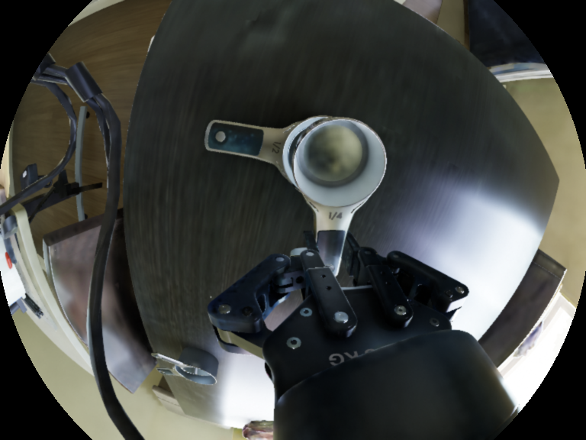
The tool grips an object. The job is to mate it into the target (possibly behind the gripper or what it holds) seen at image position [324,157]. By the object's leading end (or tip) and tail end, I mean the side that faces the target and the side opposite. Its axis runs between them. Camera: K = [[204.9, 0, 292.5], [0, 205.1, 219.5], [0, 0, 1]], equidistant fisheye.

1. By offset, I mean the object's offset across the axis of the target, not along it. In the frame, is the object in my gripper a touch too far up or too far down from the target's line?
up
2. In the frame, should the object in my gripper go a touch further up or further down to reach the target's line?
down
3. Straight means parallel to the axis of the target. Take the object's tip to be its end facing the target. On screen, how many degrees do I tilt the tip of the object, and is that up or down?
15°, down
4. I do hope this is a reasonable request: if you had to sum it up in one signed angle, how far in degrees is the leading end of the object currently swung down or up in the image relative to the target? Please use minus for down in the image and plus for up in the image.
+15°
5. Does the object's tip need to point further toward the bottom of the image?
Yes
